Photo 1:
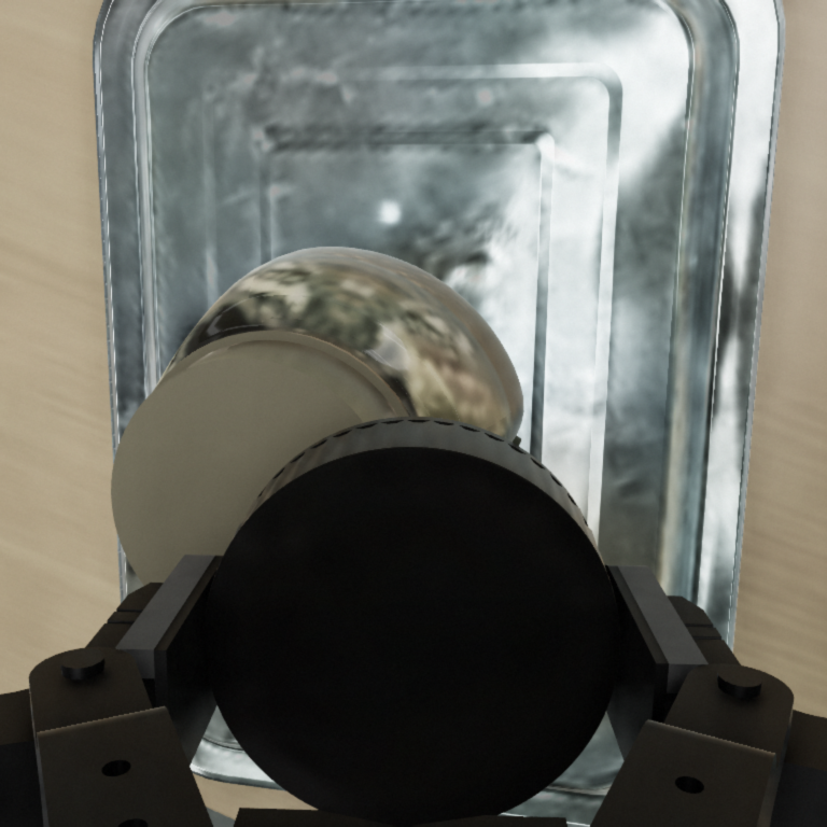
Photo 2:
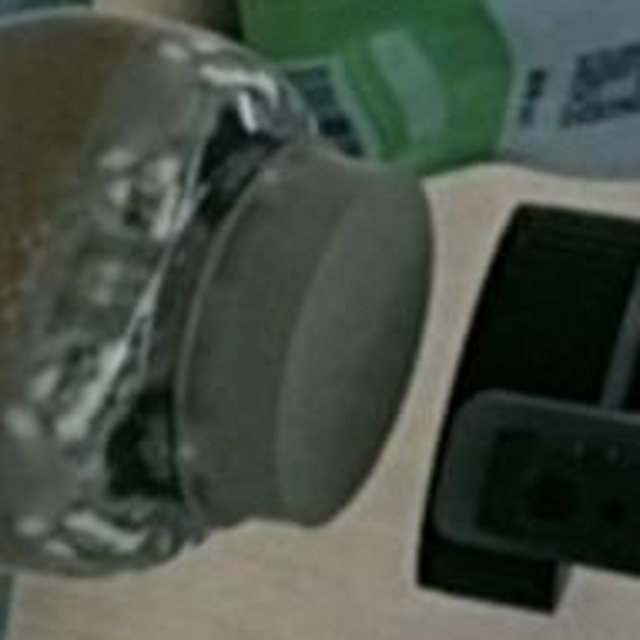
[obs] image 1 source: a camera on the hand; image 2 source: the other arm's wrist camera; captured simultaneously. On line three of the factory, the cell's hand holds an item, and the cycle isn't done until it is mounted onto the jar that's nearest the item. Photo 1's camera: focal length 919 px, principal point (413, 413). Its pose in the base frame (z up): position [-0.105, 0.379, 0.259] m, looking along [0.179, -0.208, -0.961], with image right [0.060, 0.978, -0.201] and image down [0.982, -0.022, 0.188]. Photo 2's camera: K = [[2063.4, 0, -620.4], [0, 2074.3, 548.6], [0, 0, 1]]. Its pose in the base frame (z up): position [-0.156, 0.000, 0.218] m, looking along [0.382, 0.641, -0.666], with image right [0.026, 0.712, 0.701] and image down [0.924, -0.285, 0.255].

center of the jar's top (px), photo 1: (249, 508)
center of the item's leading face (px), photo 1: (414, 596)
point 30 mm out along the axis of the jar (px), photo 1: (175, 565)
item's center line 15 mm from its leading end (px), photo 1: (413, 636)
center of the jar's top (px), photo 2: (358, 352)
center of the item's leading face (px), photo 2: (470, 398)
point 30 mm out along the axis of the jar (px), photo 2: (573, 393)
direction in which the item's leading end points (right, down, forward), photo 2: [-0.82, -0.23, 0.53]
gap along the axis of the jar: 7.2 mm
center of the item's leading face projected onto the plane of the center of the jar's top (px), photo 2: (424, 389)
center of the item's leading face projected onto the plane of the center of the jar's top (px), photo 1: (423, 581)
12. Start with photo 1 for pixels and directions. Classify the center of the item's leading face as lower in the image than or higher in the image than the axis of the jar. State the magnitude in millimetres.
lower, 11.6 mm
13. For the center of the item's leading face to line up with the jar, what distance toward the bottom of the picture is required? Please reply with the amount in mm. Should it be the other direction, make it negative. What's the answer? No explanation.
-11.6
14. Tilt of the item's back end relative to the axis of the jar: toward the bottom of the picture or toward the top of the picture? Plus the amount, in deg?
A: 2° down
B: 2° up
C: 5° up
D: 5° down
A
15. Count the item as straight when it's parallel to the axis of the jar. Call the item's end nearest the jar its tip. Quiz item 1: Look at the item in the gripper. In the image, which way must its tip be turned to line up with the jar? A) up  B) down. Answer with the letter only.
B
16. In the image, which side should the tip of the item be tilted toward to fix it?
Right
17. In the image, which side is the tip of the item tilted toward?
Left
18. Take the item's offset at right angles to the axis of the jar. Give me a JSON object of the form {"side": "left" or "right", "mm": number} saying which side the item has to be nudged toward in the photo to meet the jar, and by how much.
{"side": "left", "mm": 32.3}
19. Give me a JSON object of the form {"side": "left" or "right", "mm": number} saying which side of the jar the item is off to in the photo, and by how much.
{"side": "right", "mm": 32.3}
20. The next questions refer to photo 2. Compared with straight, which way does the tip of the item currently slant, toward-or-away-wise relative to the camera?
Toward the camera
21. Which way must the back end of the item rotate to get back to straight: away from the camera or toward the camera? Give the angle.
Toward the camera, 10°
